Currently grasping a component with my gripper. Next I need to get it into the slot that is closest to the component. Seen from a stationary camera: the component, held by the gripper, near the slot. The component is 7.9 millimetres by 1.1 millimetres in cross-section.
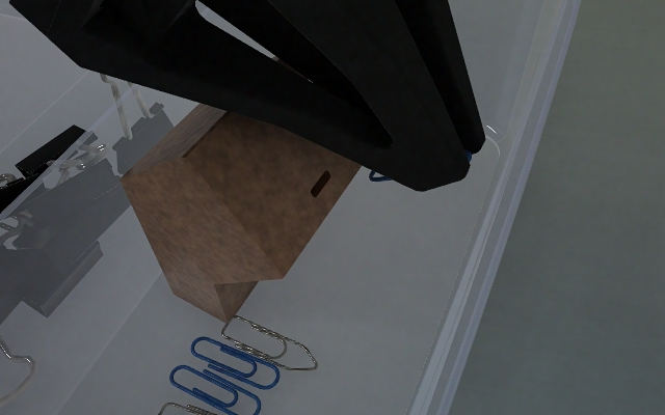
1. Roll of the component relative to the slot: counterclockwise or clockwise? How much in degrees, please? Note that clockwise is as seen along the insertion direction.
0°
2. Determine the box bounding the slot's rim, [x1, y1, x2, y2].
[310, 170, 330, 197]
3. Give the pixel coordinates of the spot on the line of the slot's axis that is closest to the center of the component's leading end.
[370, 172]
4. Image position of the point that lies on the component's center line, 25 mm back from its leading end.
[459, 159]
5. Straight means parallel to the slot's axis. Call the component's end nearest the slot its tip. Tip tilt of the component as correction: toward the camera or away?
As correction, the tip should be tilted 4° toward the camera.
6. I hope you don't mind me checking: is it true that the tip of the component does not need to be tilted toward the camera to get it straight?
No
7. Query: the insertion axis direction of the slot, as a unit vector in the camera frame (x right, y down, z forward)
[-0.71, 0.13, 0.69]
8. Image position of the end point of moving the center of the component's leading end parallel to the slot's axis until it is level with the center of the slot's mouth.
[322, 183]
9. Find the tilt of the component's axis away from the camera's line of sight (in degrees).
46°
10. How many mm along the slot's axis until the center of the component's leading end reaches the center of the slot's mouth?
17 mm
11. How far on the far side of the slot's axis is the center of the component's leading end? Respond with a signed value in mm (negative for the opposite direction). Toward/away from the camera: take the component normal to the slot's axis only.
1
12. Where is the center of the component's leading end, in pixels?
[371, 172]
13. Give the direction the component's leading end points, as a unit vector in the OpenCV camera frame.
[-0.66, 0.06, 0.74]
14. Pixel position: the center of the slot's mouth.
[320, 183]
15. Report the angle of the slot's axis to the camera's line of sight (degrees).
45°
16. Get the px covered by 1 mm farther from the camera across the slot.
2.8
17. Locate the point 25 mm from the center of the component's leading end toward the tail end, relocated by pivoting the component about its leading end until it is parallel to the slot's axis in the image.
[462, 151]
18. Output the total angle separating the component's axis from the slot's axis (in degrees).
6°
